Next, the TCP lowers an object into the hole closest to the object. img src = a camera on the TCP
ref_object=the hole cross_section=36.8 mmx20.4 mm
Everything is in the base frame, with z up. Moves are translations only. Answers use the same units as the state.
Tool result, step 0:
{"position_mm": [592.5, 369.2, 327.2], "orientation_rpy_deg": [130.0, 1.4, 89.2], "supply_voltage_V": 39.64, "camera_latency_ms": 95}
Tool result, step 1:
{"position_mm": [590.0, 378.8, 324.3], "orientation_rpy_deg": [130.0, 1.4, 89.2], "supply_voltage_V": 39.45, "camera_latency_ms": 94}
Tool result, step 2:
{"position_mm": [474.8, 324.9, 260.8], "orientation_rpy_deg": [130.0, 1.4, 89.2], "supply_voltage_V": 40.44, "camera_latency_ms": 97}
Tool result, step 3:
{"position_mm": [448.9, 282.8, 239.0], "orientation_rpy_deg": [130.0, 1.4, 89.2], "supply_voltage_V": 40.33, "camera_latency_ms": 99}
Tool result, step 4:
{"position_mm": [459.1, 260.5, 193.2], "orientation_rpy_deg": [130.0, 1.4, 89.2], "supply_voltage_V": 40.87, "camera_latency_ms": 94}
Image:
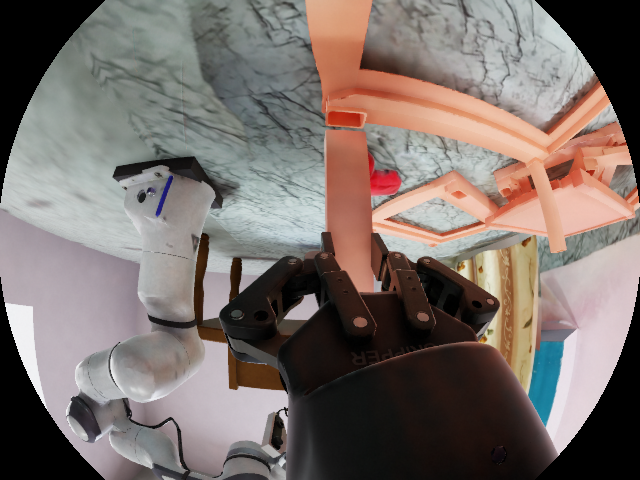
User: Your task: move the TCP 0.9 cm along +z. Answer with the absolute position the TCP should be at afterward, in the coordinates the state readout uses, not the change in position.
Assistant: [459.1, 260.5, 202.2]
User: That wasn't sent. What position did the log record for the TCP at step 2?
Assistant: [474.8, 324.9, 260.8]
